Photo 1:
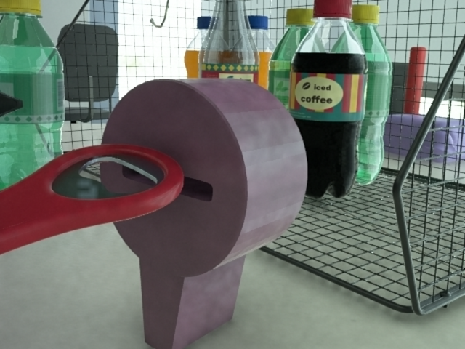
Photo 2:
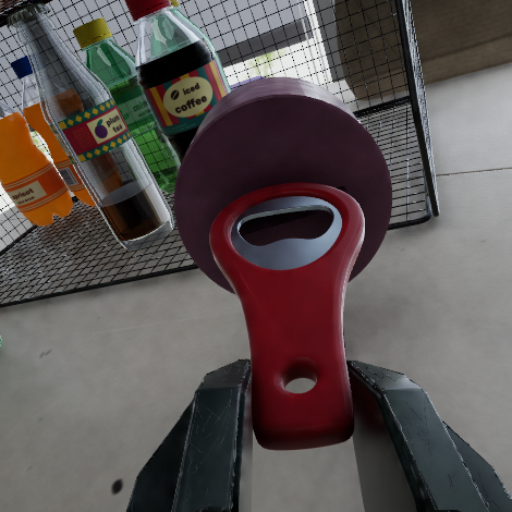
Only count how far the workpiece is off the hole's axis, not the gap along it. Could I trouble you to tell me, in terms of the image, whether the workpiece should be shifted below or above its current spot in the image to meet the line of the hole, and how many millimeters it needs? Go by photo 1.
Below, 8.5 mm

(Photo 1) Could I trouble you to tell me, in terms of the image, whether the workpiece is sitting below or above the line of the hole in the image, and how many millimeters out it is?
Above, 8.5 mm

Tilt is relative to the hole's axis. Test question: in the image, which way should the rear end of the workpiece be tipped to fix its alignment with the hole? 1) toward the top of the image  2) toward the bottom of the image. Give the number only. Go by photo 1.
1

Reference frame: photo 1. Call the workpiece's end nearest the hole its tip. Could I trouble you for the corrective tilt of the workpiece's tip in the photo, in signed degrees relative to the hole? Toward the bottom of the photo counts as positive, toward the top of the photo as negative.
+9°

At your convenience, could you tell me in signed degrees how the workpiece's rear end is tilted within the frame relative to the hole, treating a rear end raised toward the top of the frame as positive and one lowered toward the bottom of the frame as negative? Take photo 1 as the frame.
-9°

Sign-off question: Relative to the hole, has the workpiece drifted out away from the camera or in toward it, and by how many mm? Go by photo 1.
In toward the camera, 5.4 mm

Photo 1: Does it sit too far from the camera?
No.

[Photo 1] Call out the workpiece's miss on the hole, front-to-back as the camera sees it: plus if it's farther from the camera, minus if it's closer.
-5.4 mm

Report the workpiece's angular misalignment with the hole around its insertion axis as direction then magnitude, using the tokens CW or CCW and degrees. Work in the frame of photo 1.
CW 8

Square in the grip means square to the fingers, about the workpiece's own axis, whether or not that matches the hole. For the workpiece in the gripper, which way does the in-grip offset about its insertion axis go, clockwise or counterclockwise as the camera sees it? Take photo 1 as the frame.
counterclockwise

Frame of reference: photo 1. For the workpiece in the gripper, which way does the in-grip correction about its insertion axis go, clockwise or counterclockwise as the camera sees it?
clockwise

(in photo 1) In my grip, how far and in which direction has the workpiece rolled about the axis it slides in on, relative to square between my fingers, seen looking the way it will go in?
8° counterclockwise

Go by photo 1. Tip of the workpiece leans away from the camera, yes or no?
No

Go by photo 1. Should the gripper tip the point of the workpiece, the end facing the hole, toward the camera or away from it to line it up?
Away from it
